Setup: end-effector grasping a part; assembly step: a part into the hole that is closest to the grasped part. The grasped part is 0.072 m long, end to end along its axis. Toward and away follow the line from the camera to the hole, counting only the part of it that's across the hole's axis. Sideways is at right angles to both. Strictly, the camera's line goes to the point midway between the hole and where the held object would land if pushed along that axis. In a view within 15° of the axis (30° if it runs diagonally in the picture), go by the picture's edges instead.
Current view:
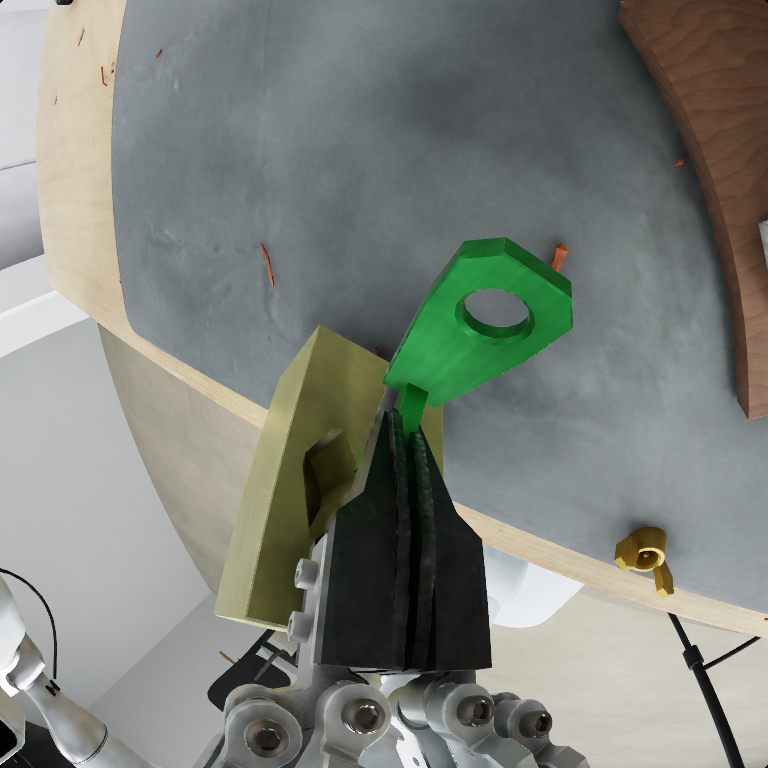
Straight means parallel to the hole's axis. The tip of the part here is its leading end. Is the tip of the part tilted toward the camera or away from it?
away
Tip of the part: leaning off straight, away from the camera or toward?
Away
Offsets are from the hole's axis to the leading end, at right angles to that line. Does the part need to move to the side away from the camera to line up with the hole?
No
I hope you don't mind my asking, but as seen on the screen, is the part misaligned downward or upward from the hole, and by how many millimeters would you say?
Upward, 5 mm
